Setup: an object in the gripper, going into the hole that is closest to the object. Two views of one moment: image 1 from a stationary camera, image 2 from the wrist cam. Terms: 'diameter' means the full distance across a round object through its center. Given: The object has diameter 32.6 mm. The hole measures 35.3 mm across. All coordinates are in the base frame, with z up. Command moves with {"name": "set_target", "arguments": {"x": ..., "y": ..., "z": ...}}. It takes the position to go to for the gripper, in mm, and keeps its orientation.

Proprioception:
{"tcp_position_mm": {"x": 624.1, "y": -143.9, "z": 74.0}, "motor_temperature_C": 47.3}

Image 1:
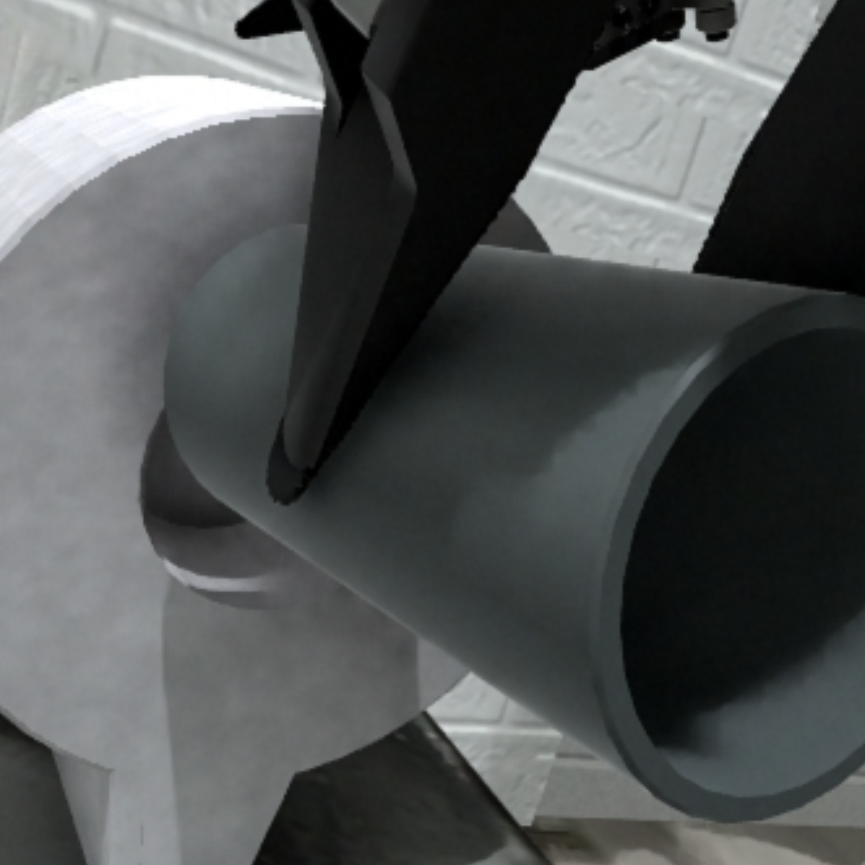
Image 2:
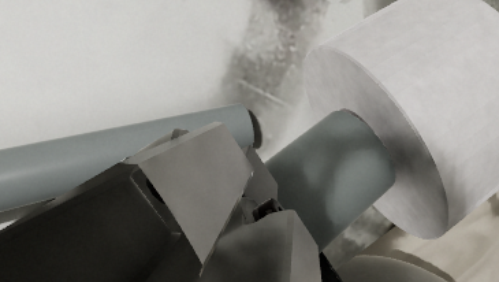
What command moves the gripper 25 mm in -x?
{"name": "set_target", "arguments": {"x": 599.1, "y": -143.9, "z": 74.0}}
